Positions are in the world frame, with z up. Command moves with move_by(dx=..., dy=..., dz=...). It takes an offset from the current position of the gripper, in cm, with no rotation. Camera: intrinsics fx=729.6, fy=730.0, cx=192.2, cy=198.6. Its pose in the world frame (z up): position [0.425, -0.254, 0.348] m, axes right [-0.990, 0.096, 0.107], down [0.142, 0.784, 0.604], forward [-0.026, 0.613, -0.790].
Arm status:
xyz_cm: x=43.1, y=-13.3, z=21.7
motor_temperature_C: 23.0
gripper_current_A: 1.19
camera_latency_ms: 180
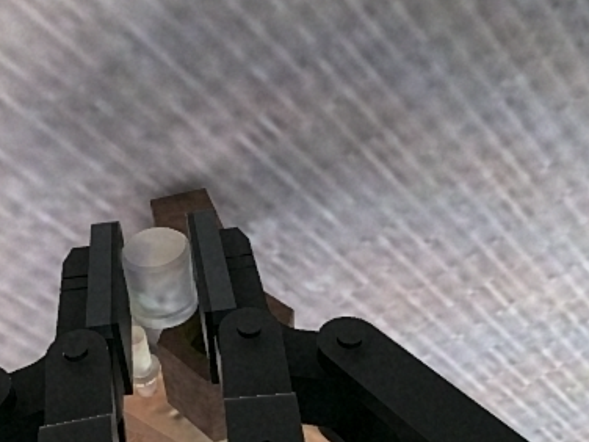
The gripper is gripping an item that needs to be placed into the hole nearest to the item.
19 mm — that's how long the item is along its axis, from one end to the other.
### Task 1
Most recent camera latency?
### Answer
180 ms
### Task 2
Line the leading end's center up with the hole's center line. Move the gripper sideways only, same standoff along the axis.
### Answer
move_by(dx=-1.5, dy=0.0, dz=0.0)
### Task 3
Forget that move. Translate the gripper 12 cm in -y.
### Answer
move_by(dx=0.0, dy=-12.0, dz=0.0)
